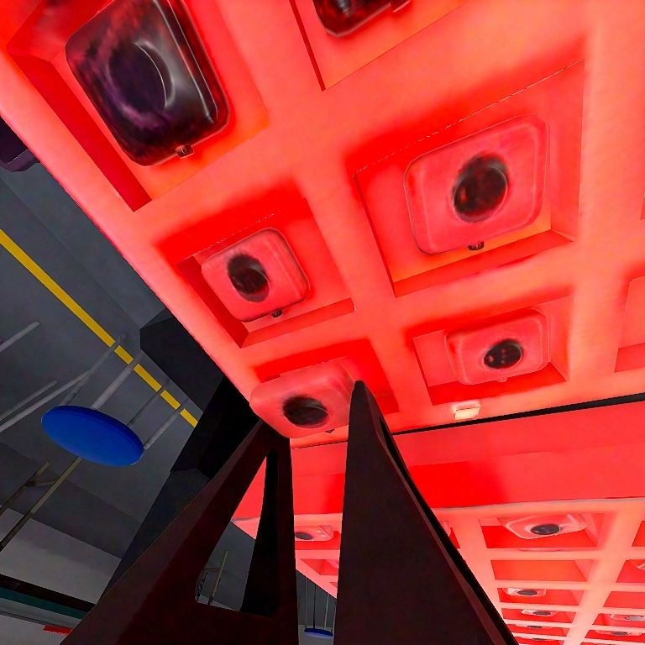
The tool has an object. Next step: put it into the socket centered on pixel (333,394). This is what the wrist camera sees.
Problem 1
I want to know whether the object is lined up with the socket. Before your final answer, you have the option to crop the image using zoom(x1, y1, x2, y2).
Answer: zoom(150, 180, 470, 500)
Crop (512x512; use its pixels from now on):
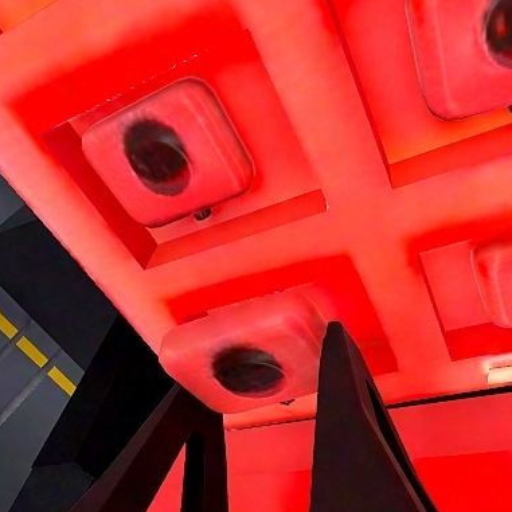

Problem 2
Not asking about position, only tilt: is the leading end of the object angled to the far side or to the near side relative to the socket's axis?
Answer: near side

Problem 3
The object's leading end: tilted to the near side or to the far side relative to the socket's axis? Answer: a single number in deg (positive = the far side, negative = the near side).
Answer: -4.8

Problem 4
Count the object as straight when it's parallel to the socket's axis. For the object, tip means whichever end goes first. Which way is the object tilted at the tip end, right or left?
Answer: Left

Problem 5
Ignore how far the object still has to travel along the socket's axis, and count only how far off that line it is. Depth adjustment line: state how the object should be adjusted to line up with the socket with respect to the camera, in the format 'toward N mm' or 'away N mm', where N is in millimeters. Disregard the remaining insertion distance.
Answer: away 24.5 mm

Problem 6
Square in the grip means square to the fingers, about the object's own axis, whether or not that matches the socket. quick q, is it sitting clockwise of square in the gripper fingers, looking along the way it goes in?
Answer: yes

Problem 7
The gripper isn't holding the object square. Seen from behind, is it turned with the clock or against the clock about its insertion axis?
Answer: It's turned with the clock.

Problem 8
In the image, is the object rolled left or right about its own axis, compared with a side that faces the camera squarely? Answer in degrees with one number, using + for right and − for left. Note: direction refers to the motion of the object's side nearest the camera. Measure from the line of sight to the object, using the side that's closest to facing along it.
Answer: -28.5

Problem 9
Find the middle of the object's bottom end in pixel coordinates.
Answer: (256, 344)

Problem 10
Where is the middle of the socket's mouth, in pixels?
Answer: (292, 344)

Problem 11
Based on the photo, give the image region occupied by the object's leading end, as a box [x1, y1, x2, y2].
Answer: [151, 279, 352, 393]

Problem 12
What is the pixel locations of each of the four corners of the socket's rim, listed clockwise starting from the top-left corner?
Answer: (179, 317), (357, 269), (401, 370), (244, 400)

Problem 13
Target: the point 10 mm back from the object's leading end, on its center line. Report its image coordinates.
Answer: (255, 379)

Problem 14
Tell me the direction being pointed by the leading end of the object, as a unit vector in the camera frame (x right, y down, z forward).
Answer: [-0.02, -0.64, 0.77]

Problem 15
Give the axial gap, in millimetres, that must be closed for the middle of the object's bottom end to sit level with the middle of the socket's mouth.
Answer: 22.6 mm

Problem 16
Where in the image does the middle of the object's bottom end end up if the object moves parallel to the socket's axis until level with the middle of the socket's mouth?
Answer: (266, 287)

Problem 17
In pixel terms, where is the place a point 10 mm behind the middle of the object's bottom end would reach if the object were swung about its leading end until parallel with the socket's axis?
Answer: (250, 377)

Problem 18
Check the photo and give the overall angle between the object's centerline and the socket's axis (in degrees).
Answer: 8.7°
